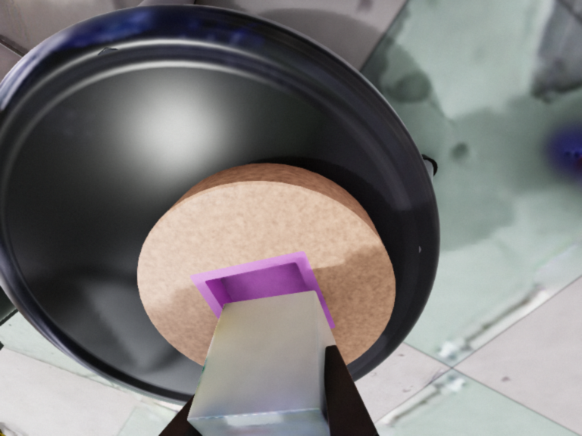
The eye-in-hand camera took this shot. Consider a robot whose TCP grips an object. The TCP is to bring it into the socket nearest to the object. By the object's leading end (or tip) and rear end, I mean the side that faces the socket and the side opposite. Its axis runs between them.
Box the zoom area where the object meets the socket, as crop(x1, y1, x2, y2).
crop(100, 136, 400, 436)
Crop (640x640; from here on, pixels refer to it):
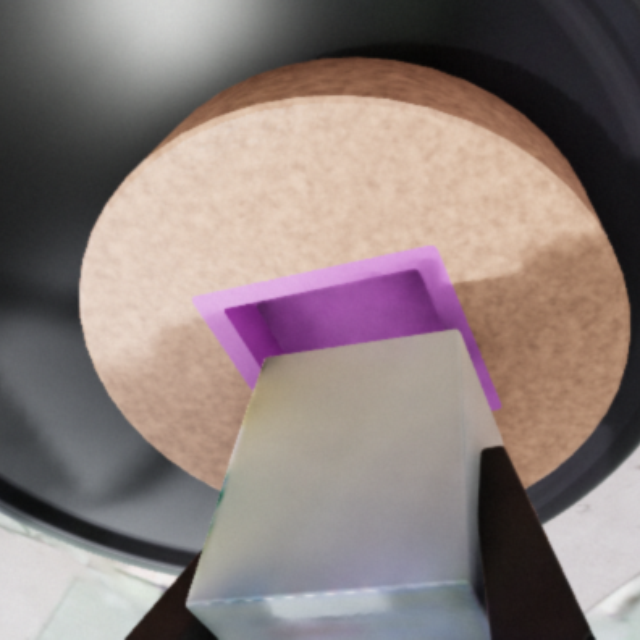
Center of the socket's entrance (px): (352, 355)
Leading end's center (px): (388, 400)
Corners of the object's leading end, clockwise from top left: (264, 356), (462, 319), (503, 442), (327, 467)
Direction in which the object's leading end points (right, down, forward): [0.05, -0.50, 0.87]
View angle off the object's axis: 50.6 degrees
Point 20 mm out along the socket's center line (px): (340, 433)
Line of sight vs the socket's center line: 43.6 degrees
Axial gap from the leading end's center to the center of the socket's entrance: 11.6 mm
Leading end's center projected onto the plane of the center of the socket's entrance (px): (391, 358)

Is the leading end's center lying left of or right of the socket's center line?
Right

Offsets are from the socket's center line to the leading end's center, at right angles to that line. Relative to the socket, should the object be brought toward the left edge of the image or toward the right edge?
It should be brought toward the left edge.

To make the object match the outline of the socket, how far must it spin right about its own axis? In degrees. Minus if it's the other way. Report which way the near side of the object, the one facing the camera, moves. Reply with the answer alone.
-1.9

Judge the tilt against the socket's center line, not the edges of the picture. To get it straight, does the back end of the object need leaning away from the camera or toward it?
Toward the camera

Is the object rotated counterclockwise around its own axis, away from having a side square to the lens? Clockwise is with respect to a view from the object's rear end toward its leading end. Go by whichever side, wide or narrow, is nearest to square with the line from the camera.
Yes
